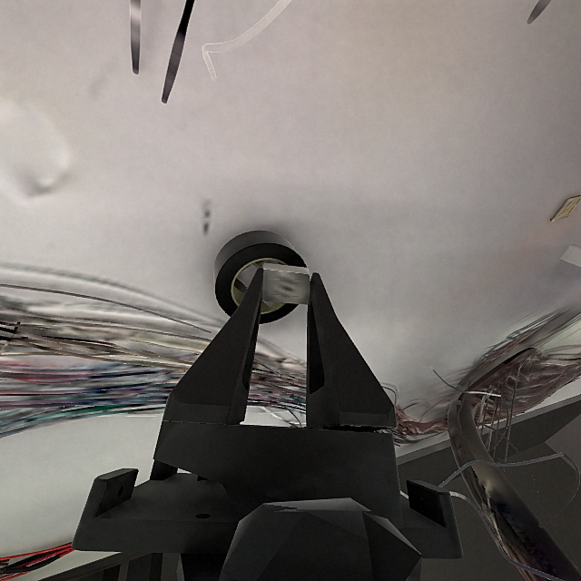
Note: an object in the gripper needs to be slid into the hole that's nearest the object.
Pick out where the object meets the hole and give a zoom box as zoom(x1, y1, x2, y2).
zoom(200, 210, 390, 400)
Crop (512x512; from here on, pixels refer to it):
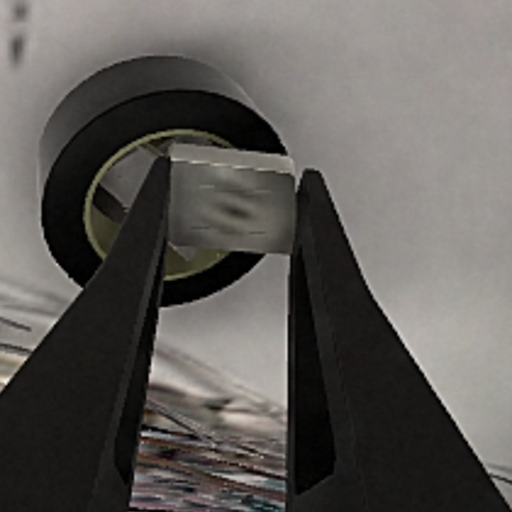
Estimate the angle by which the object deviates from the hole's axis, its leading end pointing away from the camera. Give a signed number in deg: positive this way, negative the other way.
8.8
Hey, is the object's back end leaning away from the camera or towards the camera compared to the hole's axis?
Towards
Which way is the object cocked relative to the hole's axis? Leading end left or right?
Right
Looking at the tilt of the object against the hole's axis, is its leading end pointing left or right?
Right
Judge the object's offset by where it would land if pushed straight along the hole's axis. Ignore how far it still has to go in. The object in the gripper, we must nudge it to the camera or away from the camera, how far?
Away from the camera, 1.7 mm.
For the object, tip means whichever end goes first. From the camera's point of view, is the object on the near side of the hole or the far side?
The near side.
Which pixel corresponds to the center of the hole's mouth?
[174, 210]
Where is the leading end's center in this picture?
[234, 190]
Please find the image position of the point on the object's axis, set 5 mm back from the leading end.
[234, 201]
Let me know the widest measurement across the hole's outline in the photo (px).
167
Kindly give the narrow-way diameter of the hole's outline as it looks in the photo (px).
136
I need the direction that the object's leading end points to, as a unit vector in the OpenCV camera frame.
[-0.01, -0.52, 0.86]
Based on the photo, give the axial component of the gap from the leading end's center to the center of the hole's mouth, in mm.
5.7
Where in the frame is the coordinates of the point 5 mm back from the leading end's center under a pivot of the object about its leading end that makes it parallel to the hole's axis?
[241, 202]
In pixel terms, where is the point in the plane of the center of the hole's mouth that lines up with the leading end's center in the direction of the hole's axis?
[227, 177]
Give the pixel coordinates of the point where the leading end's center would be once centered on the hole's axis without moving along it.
[179, 223]
